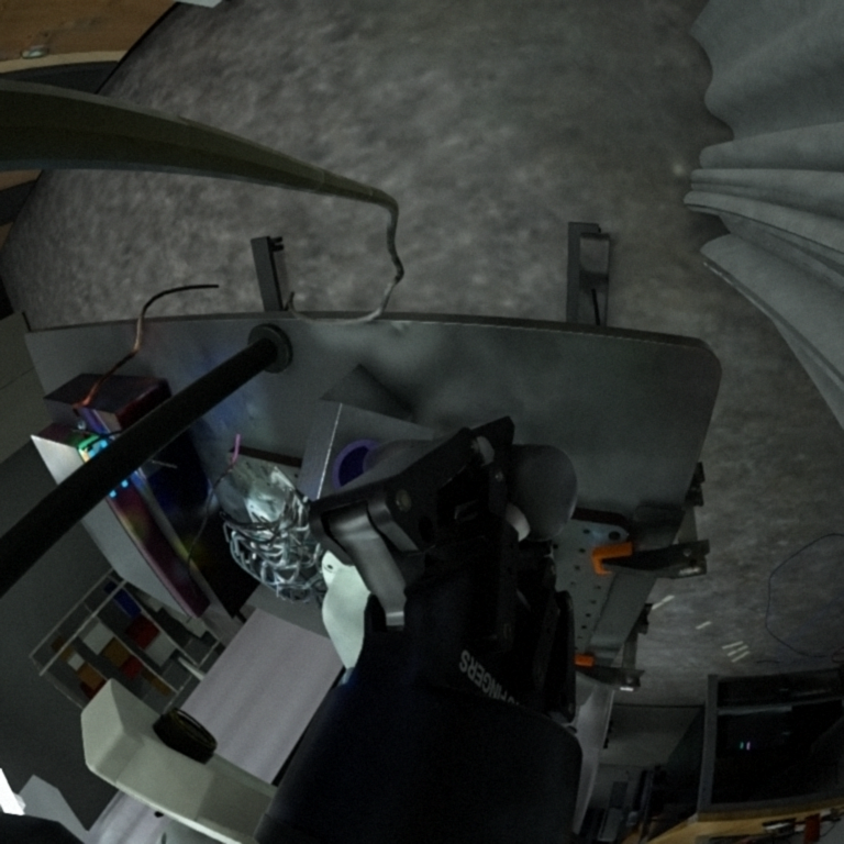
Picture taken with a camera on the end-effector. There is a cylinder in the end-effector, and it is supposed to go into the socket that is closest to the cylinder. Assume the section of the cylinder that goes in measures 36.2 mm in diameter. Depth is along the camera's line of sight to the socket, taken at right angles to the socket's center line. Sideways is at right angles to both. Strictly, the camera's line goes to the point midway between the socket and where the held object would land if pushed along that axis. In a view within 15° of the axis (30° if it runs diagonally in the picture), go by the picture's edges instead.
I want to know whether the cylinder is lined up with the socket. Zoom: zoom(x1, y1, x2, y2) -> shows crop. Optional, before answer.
zoom(330, 390, 450, 510)
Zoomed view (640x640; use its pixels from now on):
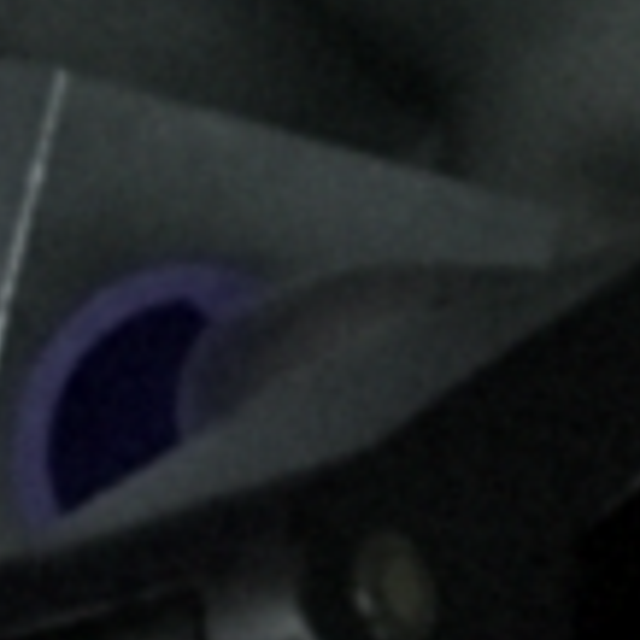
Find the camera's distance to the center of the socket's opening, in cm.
29.6 cm
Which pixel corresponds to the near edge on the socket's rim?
(59, 391)
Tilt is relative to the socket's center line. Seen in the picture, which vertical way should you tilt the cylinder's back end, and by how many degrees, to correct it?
Down, 5°
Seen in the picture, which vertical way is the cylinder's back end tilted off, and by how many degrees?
Up, 5°
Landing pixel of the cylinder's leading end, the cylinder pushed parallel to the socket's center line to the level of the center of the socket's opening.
(251, 396)
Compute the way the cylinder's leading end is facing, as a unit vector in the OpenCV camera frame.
[-0.55, -0.01, 0.84]
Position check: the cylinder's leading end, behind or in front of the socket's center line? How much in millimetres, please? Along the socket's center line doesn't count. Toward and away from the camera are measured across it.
6.5 mm behind
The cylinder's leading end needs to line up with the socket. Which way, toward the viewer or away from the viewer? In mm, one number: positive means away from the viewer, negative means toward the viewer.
-6.5
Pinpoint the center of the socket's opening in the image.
(183, 443)
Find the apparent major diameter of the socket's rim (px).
291
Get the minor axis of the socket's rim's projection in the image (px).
258
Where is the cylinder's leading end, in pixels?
(259, 399)
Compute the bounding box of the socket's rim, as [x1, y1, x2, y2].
[47, 300, 312, 584]
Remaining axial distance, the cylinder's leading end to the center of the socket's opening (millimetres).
2.3 mm
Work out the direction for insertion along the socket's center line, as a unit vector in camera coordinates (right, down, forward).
[-0.54, -0.09, 0.84]
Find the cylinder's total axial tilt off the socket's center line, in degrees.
5
